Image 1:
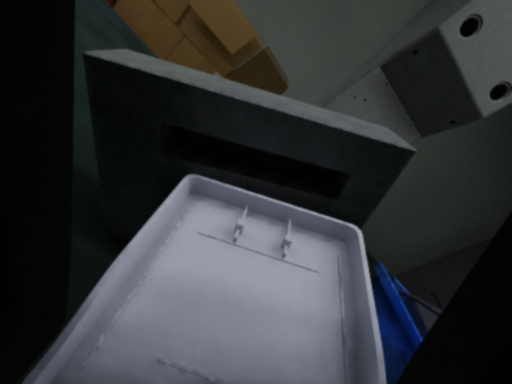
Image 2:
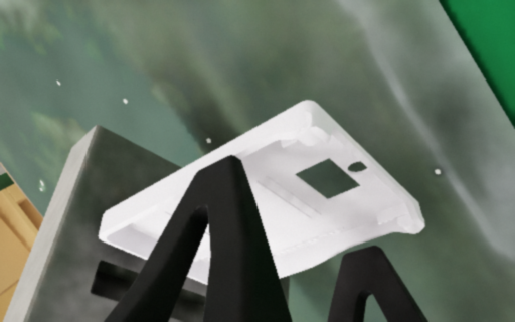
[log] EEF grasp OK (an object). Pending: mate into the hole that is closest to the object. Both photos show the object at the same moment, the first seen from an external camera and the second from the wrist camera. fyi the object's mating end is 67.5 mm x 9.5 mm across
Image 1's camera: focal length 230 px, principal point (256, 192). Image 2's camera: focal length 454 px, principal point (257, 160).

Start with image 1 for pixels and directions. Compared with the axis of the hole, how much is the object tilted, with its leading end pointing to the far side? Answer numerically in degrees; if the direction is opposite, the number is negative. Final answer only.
-5
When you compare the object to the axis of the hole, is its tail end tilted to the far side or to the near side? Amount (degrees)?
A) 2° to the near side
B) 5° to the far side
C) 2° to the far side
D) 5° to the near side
B
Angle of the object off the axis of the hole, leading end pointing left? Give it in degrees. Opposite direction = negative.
-10
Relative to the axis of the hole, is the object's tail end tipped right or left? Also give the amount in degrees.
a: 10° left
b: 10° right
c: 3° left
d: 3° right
a
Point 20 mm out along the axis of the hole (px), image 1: (252, 194)
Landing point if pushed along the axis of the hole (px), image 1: (270, 199)
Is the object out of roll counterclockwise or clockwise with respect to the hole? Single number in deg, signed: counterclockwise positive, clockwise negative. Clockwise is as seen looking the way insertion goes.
2
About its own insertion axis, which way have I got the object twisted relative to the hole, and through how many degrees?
Counterclockwise, through 2 degrees.
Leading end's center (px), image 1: (270, 207)
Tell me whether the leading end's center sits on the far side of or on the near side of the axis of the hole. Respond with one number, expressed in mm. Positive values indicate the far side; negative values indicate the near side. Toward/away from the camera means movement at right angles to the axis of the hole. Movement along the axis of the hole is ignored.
15.5
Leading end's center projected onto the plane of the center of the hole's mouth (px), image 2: (164, 261)
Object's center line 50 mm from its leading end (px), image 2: (275, 214)
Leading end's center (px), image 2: (171, 258)
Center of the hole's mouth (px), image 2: (179, 303)
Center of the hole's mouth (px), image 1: (255, 164)
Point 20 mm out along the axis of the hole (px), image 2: (210, 294)
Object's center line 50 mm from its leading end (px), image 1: (230, 355)
